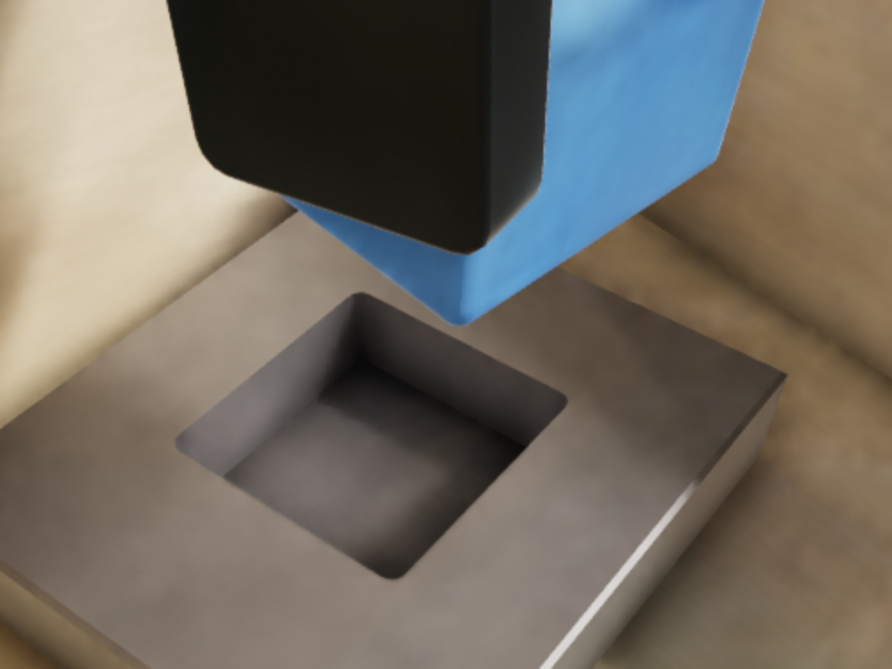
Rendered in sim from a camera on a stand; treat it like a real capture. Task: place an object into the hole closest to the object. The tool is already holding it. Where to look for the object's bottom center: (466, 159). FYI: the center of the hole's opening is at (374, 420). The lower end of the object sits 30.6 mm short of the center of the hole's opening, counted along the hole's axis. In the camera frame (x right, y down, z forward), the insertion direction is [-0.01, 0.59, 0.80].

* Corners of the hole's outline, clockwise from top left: (167, 443), (358, 288), (573, 398), (394, 585)
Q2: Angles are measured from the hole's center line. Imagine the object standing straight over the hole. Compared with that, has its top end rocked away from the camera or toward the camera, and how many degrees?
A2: Toward the camera, 2.8 degrees.
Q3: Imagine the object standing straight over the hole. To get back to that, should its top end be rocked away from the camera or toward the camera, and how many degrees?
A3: Away from the camera, 2.8 degrees.
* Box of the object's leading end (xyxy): [207, 17, 721, 342]
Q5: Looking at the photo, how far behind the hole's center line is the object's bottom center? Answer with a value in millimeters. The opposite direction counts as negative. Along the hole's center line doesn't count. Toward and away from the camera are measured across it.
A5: -1.5
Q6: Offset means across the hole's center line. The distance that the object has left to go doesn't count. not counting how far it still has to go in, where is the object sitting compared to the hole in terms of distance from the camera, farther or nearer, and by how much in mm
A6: nearer, 1.5 mm
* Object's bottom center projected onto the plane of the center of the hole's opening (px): (451, 432)
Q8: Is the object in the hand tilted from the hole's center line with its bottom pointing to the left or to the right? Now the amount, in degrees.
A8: 1.4° left
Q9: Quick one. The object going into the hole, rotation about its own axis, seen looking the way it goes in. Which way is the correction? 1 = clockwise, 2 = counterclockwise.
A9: 2
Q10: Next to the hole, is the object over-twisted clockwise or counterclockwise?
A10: clockwise
